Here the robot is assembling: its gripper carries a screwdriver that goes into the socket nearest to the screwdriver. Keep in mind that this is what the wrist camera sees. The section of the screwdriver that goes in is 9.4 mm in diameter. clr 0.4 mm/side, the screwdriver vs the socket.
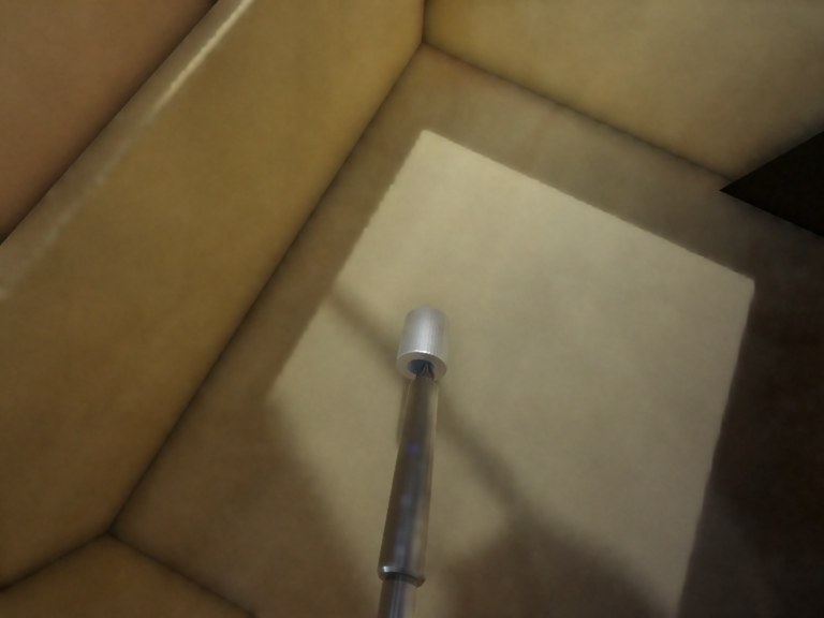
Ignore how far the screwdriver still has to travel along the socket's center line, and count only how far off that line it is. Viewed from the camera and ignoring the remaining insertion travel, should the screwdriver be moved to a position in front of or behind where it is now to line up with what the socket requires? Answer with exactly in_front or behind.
behind
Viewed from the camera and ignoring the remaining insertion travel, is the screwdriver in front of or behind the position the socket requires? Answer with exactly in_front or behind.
in_front
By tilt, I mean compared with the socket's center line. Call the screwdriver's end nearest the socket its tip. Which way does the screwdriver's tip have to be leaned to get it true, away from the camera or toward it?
Toward
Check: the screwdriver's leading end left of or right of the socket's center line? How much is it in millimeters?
right, 1.8 mm
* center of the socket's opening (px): (421, 367)
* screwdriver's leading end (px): (426, 362)
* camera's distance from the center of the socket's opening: 11.0 cm
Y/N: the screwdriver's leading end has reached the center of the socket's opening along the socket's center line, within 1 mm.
yes
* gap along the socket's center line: 0.2 mm
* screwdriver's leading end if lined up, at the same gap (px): (421, 368)
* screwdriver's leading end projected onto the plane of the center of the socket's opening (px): (426, 362)
